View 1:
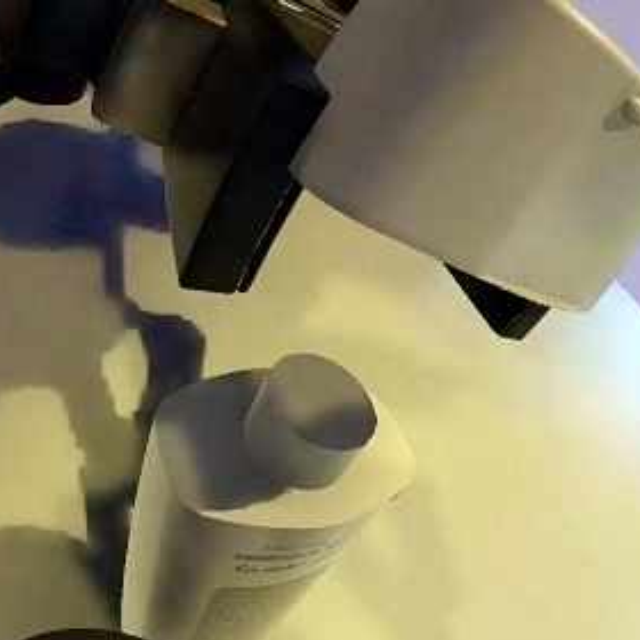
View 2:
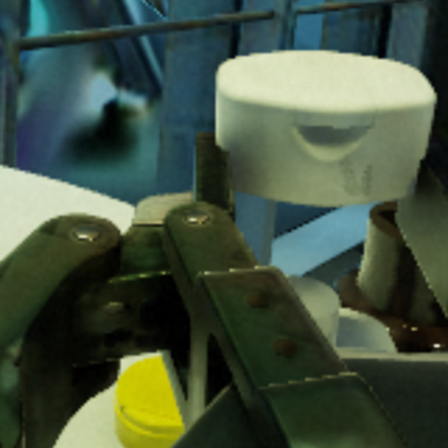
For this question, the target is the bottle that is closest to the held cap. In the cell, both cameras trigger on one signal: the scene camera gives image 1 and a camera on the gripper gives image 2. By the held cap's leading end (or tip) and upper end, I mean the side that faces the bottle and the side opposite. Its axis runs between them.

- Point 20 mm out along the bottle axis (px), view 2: [309, 217]
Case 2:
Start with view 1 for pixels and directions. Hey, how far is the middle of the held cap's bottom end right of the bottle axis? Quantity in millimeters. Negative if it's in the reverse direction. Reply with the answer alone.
0
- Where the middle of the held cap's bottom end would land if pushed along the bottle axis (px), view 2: [301, 293]
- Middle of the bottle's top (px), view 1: [324, 399]
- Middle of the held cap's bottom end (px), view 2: [314, 168]
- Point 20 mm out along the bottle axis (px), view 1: [396, 299]
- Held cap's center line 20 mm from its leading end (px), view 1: [560, 88]
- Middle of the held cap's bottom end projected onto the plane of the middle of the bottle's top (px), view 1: [325, 401]
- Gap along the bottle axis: 32 mm
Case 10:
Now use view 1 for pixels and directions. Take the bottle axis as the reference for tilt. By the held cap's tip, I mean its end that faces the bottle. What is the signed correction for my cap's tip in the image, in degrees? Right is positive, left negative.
-6°
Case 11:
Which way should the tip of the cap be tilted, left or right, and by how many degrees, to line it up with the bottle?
Left, 6 degrees
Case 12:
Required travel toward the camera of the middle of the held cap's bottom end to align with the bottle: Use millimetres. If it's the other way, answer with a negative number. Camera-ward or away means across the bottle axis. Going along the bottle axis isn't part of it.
0
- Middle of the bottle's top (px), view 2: [301, 295]
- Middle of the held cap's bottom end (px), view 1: [456, 229]
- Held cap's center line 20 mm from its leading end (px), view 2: [322, 89]
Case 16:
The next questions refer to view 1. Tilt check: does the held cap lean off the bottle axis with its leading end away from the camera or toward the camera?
Toward
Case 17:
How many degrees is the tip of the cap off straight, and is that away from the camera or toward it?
9°, toward the camera
